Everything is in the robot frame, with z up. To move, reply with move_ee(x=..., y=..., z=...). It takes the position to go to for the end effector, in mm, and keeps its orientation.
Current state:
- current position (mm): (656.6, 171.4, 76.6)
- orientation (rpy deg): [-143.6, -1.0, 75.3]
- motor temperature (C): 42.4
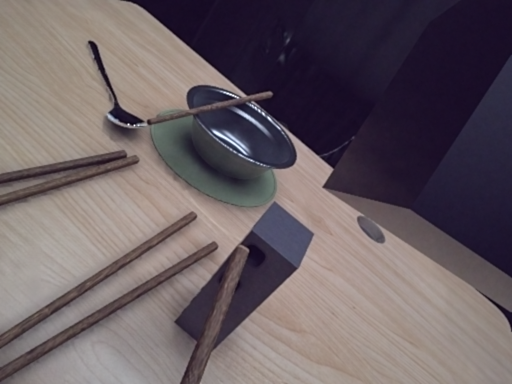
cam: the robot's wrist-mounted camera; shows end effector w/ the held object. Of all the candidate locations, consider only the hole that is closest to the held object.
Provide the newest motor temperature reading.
42.4 C
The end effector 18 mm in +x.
move_ee(x=674.6, y=171.4, z=76.6)
